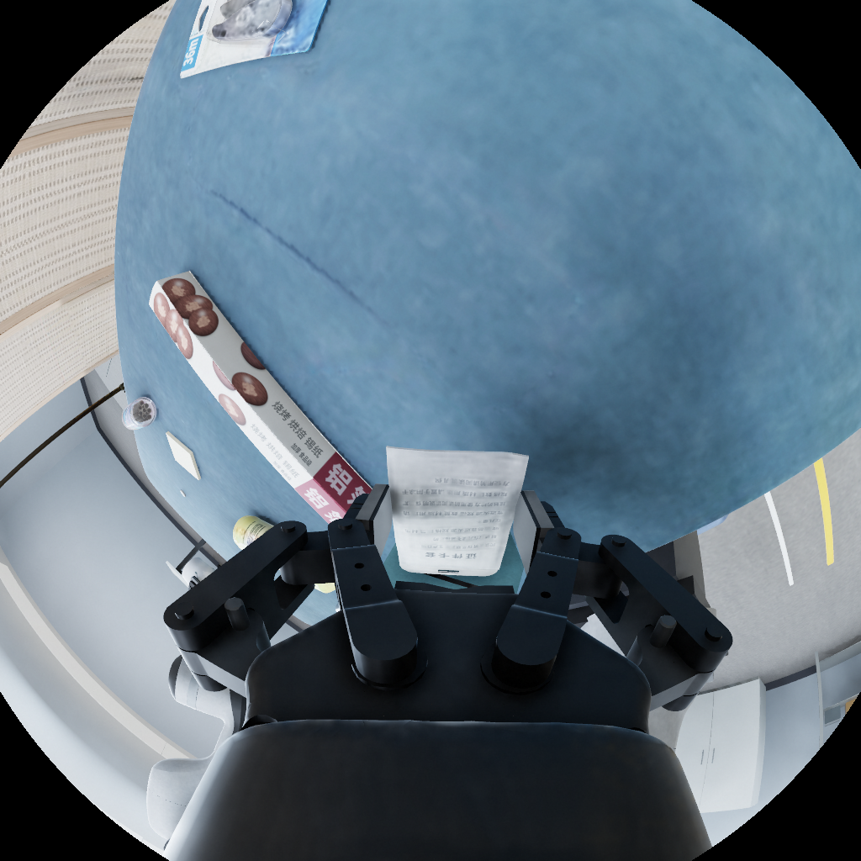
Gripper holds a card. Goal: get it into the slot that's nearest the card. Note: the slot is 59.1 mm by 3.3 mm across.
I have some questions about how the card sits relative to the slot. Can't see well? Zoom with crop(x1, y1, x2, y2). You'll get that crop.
crop(320, 390, 580, 650)
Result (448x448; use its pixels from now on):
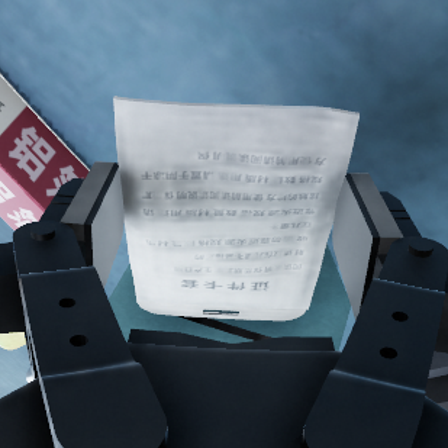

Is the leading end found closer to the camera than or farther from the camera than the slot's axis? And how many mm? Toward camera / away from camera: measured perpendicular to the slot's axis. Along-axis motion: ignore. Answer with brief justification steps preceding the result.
Leading end at [221, 317], slot at [220, 326]
Gap along the axis ≈ 9.8 mm
Pushed straight in, it lands at [220, 330]
Its miss has a component of 4.5 px closer to the camera
Scale that way ≈ 2.4 px/mm
Offset = 4.5 / 2.4 = 1.9 mm
Answer: Closer, 1.9 mm

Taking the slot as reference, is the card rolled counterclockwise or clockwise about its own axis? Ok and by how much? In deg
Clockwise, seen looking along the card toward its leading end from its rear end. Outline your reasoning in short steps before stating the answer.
Across its leading end, its midline runs from [151, 313] to [291, 320]
Matched to the slot, that would run from [157, 295] to [288, 338]
So it's rolled about 18° counterclockwise
Answer: Counterclockwise, 18 degrees

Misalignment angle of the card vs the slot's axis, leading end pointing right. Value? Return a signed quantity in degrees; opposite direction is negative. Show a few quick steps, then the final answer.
Leading end at [221, 317]
50 mm back along its center line: [227, 232]
If it were straight, that would be at [226, 229]
The difference has a component of 1.7 px right
At about 3.6 px/mm, that's 1.7 / 3.6 = 0.5 mm
Its rear end leans asin(0.5 / 50) = 1° that way, so its leading end points left
Answer: -1
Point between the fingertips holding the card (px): [230, 206]
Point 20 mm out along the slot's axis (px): [222, 297]
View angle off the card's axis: 29 degrees
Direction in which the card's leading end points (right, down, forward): [0.01, 0.79, 0.61]
